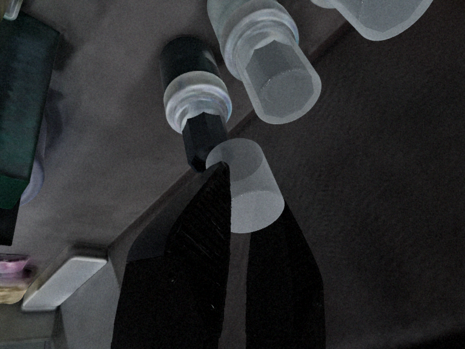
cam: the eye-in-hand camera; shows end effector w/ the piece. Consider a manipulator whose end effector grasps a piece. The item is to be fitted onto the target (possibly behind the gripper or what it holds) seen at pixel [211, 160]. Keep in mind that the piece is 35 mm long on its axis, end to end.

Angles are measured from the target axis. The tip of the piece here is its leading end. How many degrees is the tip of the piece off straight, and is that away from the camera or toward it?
8.3°, away from the camera

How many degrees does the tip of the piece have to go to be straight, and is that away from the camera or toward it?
8.3°, toward the camera
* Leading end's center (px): (234, 161)
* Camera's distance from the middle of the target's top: 15.7 cm
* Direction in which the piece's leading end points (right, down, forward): [-0.21, -0.70, 0.68]
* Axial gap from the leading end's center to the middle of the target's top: 4.6 mm
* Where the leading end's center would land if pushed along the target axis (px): (232, 155)
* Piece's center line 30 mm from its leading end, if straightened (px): (249, 209)
